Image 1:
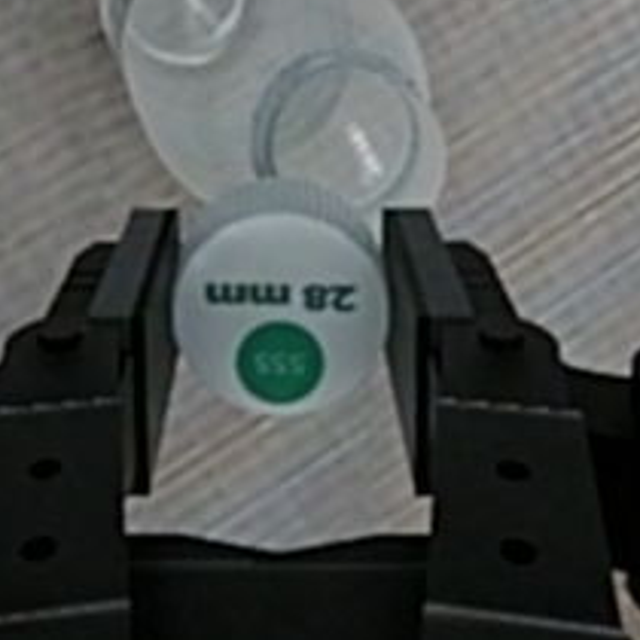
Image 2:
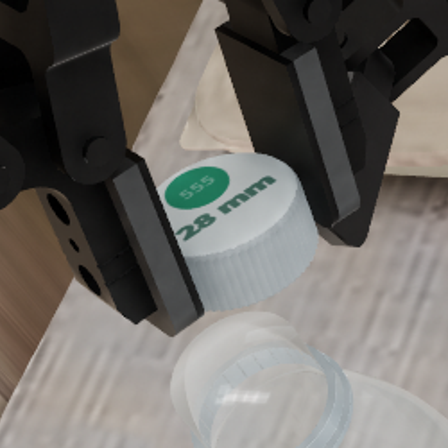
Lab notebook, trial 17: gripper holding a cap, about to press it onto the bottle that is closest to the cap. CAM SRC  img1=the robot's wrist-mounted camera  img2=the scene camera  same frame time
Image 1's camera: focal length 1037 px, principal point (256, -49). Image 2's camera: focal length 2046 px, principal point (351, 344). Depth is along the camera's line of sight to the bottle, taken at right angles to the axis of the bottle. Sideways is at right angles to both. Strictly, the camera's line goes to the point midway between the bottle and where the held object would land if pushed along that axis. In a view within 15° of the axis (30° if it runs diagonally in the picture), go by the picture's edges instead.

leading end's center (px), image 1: (280, 274)
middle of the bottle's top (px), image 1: (369, 163)
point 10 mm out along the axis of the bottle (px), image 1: (390, 180)
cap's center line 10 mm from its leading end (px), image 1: (280, 304)
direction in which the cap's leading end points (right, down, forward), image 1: [0.02, -0.11, 0.99]
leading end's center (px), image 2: (237, 256)
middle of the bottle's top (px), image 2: (235, 369)
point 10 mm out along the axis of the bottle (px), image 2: (212, 338)
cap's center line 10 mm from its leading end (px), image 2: (222, 214)
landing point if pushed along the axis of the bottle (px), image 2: (250, 274)
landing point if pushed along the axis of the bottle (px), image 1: (271, 261)
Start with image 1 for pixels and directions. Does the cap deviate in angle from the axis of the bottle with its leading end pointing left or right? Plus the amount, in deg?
right, 13.1°
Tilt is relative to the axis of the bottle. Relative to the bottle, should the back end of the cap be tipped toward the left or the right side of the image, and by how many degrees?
Toward the right side, 13.1 degrees
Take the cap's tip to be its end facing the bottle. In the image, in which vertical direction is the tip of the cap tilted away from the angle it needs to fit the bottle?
Up
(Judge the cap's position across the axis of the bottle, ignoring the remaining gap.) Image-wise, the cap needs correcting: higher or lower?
Higher
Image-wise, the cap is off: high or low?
Low
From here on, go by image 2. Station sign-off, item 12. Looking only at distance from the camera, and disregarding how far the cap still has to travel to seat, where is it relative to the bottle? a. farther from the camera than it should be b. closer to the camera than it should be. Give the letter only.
a
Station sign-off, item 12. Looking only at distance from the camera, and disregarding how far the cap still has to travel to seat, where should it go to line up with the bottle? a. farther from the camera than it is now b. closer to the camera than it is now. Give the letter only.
b
